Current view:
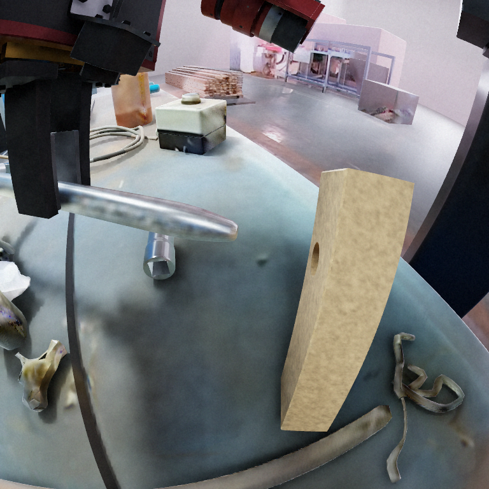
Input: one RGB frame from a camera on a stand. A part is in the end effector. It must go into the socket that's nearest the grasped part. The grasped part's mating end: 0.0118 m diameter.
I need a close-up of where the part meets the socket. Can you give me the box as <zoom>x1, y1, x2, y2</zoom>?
<zoom>130, 110, 370, 350</zoom>
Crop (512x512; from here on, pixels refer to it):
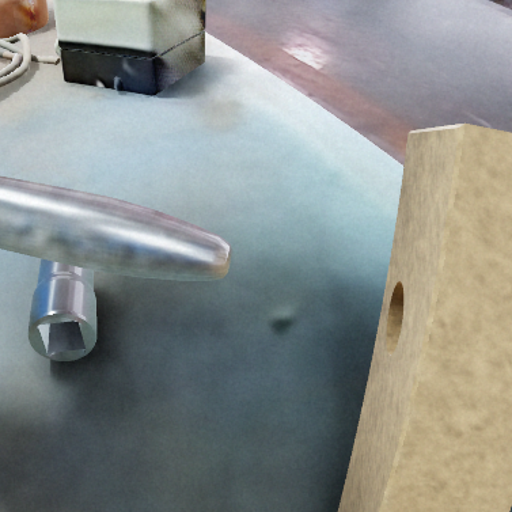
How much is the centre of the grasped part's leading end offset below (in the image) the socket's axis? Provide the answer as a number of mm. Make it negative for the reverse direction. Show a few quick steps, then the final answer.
Leading end at (229, 261), socket at (394, 318)
Gap along the axis ≈ 30.2 mm
Pushed straight in, it lands at (392, 282)
Its miss has a component of 34.9 px toward the top of the picture
Scale that way ≈ 5.63 px/mm
Offset = 34.9 / 5.63 = 6.2 mm
Final answer: -6.2
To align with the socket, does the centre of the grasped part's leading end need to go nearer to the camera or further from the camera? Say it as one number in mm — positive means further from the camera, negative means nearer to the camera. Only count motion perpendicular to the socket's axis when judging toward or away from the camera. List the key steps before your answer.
Leading end at (229, 261), socket at (394, 318)
Gap along the axis ≈ 30.2 mm
Pushed straight in, it lands at (392, 282)
Its miss has a component of 7.0 px further from the camera
Scale that way ≈ 1.09 px/mm
Offset = 7.0 / 1.09 = 6.4 mm
Final answer: -6.4
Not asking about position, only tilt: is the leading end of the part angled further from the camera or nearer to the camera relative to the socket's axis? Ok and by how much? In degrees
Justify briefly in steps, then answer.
Leading end at (229, 261)
30 mm back along its center line: (79, 229)
If it were straight, that would be at (78, 243)
The difference has a component of 2.4 px nearer to the camera
At about 2.0 px/mm, that's 2.4 / 2.0 = 1.2 mm
Its back end leans asin(1.2 / 30) = 2° that way, so its leading end points further from the camera
Final answer: 2° further
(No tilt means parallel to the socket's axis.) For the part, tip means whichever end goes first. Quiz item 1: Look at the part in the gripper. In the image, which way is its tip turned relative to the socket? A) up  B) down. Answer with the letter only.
B
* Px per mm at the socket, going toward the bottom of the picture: 5.8
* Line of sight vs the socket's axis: 78°
